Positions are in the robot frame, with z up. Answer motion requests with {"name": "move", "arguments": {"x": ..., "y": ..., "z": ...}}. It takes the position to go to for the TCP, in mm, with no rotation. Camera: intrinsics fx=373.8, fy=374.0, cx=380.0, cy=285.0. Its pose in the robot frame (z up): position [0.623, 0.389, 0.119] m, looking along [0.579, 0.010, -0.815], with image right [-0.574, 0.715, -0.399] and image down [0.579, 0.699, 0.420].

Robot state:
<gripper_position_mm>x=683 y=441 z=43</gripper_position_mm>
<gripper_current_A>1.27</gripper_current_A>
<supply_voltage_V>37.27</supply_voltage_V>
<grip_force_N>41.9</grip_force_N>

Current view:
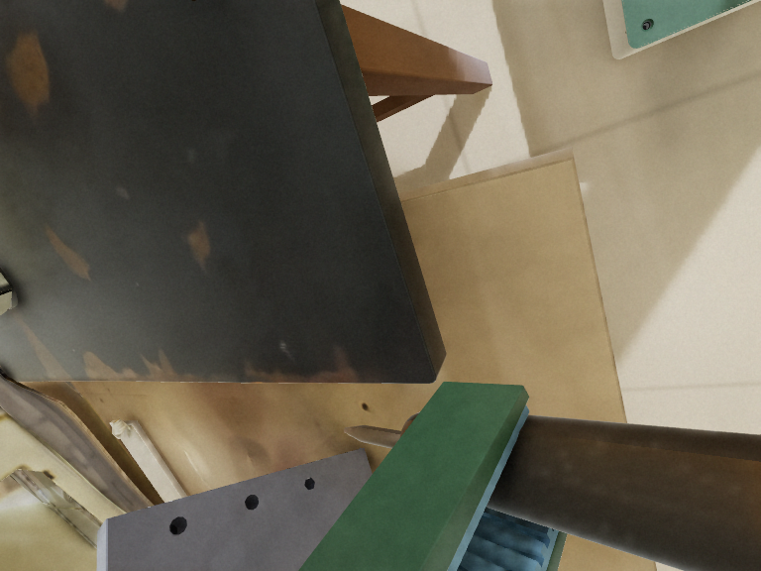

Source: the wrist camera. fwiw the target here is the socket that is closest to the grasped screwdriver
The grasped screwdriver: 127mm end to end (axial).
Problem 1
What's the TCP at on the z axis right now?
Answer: 43
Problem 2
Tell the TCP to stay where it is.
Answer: {"name": "move", "arguments": {"x": 683, "y": 441, "z": 43}}
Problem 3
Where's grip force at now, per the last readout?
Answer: 41.9 N
